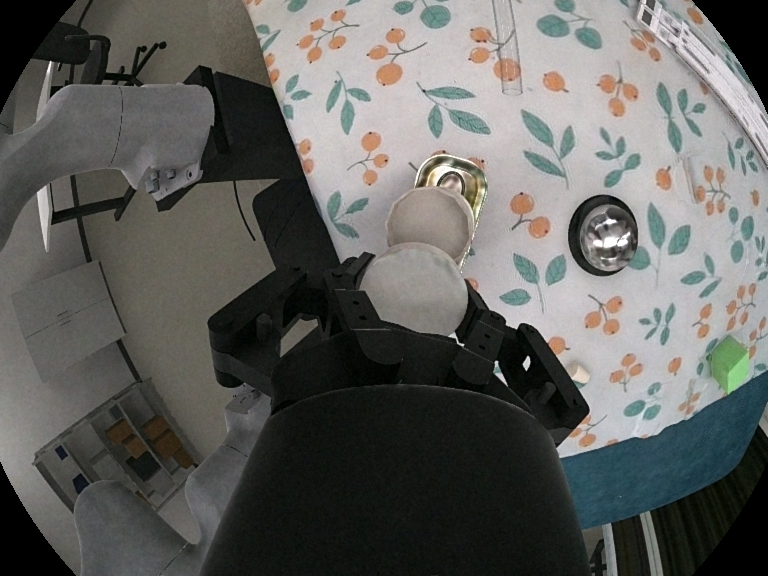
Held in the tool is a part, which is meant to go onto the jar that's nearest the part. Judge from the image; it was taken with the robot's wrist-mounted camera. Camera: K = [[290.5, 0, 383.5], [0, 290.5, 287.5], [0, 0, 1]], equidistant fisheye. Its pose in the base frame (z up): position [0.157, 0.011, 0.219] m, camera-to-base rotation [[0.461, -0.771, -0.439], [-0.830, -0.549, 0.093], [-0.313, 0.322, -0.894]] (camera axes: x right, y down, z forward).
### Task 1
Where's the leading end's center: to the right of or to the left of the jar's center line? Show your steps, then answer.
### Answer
Leading end at (412, 292), jar at (427, 230)
Gap along the axis ≈ 14.2 mm
Pushed straight on, it lands at (418, 284)
Its miss has a component of 7.1 px to the left
Scale that way ≈ 1.77 px/mm
Offset = 7.1 / 1.77 = 4.0 mm
Answer: Left
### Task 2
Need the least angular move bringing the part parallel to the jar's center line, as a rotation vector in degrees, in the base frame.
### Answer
[-14, -5, 0]
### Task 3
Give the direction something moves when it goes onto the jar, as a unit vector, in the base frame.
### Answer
[0.00, 0.00, -1.00]
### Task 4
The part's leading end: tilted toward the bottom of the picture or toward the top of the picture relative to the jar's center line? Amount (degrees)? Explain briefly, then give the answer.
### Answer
Leading end at (412, 292)
10 mm back along its center line: (413, 300)
If it were straight, that would be at (408, 299)
The difference has a component of 0.8 px toward the bottom of the picture
At about 1.87 px/mm, that's 0.8 / 1.87 = 0.4 mm
Its tail end leans asin(0.4 / 10) = 2° that way, so its leading end points toward the top of the picture
Answer: 2° up
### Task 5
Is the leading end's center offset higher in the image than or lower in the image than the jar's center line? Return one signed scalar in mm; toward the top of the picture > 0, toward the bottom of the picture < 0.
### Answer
-31.2
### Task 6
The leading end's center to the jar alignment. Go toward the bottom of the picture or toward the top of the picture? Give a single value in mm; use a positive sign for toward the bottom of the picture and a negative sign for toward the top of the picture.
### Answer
-31.2
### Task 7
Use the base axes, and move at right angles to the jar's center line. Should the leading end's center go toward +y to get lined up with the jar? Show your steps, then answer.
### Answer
Move to the right ≈ 4.0 mm, along [0.49, -0.87, 0.00]
Move toward the bottom of the picture ≈ -31.2 mm, along [-0.87, -0.49, 0.00]
y: 4.0 × -0.87 + -31.2 × -0.49 = 11.8 mm
Answer: Yes
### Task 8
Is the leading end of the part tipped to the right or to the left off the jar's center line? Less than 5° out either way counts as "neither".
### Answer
Left
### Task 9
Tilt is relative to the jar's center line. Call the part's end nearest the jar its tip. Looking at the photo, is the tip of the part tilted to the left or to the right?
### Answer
To the left.
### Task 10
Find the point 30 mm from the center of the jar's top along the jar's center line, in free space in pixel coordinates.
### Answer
(415, 239)
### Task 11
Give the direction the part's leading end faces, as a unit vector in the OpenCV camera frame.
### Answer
[0.07, -0.38, 0.92]
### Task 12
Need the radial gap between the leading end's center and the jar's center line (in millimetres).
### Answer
31.5
